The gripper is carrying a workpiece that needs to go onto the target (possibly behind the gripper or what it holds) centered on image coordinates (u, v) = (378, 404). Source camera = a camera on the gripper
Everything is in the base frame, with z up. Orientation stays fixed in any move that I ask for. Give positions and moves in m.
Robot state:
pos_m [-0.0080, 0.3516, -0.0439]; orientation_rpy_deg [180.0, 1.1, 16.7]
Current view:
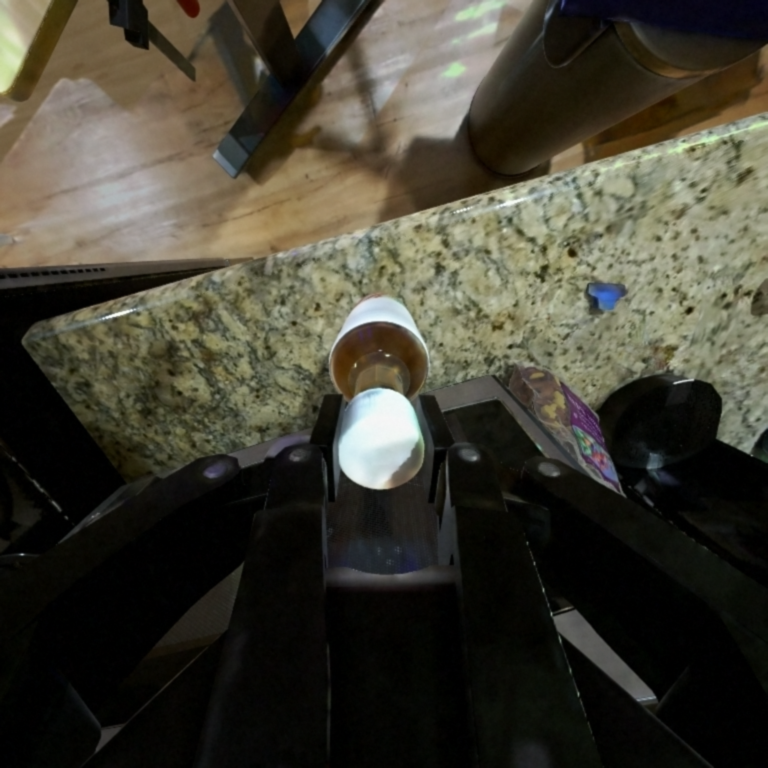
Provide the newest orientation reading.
[180.0, 1.1, 16.7]
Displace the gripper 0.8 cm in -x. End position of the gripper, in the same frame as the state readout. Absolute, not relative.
[-0.0160, 0.3516, -0.0439]
